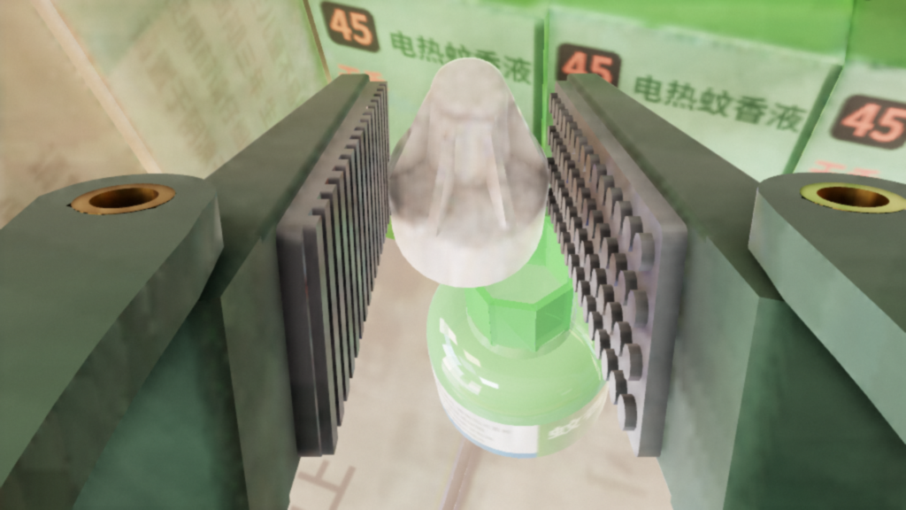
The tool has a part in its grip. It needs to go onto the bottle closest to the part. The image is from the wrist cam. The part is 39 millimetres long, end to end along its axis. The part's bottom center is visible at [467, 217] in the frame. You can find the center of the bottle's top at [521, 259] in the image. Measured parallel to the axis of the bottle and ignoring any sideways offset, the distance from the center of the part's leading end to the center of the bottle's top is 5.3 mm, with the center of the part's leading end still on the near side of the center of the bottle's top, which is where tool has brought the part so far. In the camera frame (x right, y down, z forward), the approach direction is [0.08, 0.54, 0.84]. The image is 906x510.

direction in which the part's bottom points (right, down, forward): [0.01, 0.40, 0.92]
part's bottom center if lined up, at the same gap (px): [521, 243]

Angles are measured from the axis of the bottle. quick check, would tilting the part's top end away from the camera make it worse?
no

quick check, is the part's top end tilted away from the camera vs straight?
no
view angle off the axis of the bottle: 32.0 deg

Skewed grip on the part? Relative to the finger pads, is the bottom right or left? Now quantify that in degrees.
0.5 deg right
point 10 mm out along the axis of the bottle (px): [520, 228]

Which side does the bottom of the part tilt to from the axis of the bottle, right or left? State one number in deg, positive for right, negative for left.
-3.6

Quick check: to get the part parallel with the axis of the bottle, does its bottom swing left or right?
right
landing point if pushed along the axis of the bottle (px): [469, 234]

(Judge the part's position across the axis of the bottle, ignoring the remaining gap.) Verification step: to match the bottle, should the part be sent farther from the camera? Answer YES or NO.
NO
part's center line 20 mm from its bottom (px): [468, 159]
